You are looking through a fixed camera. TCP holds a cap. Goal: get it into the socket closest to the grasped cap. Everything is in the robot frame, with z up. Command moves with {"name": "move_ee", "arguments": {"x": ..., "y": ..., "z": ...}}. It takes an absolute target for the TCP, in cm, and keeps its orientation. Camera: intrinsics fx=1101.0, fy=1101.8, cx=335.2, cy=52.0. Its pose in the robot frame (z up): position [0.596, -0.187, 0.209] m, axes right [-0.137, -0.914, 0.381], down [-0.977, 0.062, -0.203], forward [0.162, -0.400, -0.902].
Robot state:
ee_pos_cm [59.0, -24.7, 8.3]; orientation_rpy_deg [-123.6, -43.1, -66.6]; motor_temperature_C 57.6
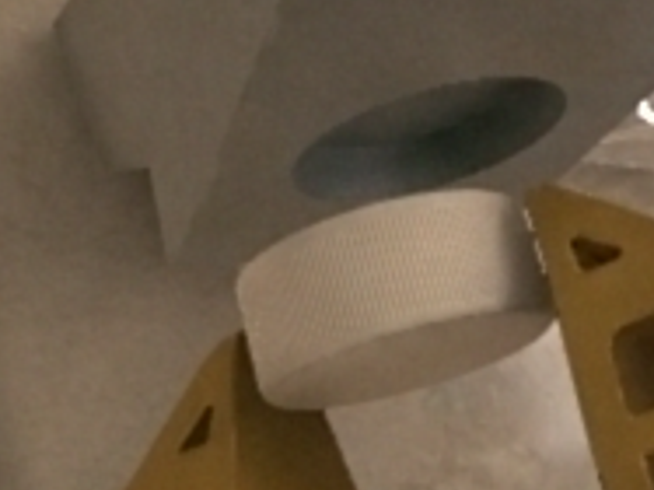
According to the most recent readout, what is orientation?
[-123.6, -43.1, -66.6]
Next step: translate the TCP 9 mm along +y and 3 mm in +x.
{"name": "move_ee", "arguments": {"x": 59.3, "y": -23.8, "z": 8.3}}
